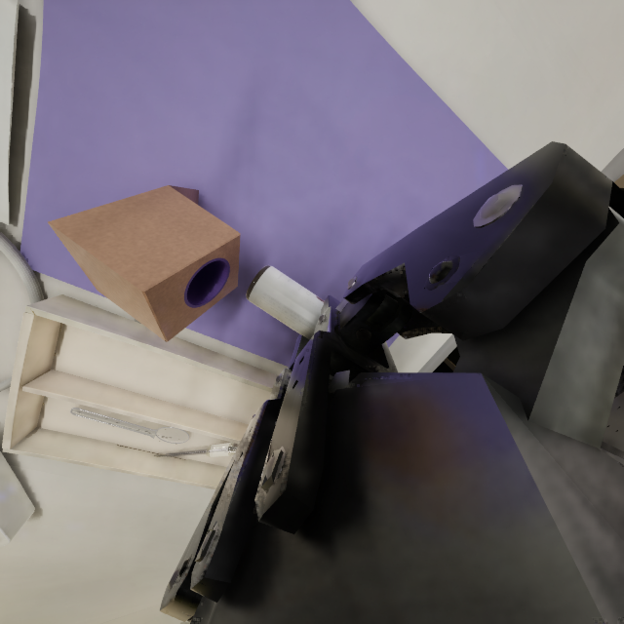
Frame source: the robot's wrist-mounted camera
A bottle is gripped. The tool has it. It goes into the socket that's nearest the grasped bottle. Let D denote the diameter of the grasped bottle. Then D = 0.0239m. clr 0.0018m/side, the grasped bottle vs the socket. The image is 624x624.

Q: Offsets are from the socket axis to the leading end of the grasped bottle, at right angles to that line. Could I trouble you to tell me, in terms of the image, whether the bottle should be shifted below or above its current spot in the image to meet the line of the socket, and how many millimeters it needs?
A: Below, 15.9 mm
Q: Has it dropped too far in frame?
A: No
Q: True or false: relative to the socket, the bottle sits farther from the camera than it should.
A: True
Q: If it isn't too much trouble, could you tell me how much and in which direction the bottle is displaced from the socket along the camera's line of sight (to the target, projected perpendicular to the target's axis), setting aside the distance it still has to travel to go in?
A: 11.3 mm away from the camera
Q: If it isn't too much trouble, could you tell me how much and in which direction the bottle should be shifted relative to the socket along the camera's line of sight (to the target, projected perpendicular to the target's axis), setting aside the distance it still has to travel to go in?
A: 11.3 mm toward the camera
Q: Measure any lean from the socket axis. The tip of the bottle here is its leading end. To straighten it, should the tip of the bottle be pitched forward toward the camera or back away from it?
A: The tip should be pitched back away from the camera.
